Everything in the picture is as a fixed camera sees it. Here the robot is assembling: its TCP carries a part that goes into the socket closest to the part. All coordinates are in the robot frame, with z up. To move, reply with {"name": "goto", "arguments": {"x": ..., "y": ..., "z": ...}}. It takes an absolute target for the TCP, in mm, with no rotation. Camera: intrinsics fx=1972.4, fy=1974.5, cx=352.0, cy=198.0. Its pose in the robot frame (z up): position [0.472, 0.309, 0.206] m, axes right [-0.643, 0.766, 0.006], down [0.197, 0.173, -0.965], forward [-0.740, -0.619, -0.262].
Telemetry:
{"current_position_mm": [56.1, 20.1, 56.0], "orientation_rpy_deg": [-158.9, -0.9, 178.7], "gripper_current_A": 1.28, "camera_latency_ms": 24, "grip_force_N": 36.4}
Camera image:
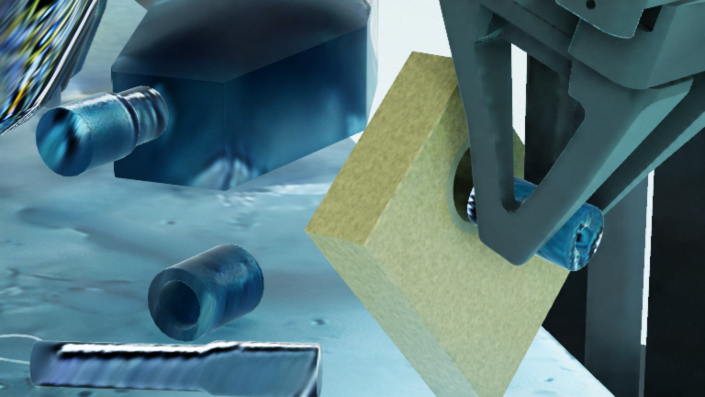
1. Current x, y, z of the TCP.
[56.1, 20.1, 56.0]
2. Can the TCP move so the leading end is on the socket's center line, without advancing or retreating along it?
{"name": "goto", "arguments": {"x": 57.6, "y": 20.1, "z": 60.2}}
